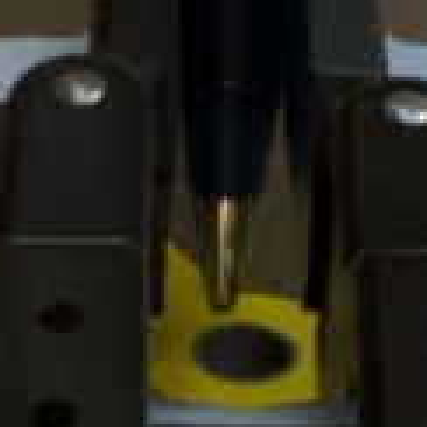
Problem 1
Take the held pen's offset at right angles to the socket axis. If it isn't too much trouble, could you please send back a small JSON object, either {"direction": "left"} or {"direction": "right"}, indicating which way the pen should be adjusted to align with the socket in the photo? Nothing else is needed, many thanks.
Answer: {"direction": "right"}
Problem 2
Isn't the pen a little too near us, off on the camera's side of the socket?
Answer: No
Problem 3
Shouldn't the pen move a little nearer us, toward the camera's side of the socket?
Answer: Yes
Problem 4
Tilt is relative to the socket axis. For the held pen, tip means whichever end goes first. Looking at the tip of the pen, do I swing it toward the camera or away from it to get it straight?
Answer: Away
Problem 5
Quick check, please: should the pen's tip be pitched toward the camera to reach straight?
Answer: No
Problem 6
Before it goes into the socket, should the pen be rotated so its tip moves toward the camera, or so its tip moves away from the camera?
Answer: It should be rotated so its tip moves away from the camera.
